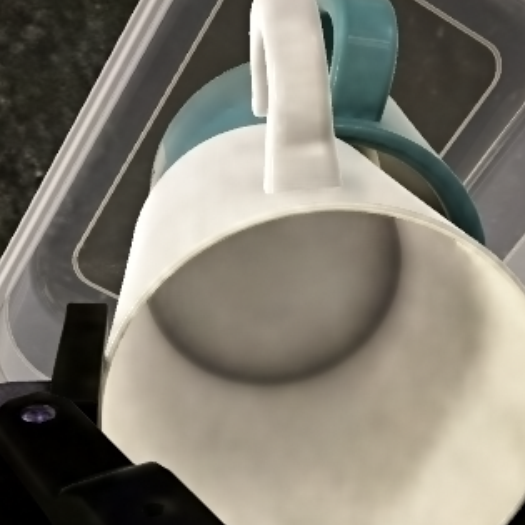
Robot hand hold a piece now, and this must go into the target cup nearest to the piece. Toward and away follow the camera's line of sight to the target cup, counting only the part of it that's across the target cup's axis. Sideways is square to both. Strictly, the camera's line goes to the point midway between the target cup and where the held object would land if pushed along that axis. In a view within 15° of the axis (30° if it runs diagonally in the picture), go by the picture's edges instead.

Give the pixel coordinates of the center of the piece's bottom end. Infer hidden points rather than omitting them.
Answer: (267, 259)
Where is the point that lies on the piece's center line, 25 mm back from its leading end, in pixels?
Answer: (279, 296)
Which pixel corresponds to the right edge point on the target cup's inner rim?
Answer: (471, 237)
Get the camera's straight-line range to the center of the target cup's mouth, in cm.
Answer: 23.3 cm
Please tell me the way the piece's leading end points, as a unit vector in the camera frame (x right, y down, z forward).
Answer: [0.03, -0.38, 0.92]
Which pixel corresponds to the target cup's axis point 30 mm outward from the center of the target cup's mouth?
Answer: (342, 343)
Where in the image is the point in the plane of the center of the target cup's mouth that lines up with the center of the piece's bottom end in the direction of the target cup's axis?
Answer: (265, 252)
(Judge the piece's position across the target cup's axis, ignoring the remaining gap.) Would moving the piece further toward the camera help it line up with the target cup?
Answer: No
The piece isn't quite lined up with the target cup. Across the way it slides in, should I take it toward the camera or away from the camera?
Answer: away
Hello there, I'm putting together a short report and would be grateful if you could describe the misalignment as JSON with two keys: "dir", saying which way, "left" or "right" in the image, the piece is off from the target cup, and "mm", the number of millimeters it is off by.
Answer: {"dir": "left", "mm": 10}
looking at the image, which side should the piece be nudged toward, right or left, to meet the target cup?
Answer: right
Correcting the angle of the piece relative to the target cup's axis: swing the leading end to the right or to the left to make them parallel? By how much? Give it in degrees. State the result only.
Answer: 1° right
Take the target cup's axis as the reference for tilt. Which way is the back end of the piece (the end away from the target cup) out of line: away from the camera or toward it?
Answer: Toward it
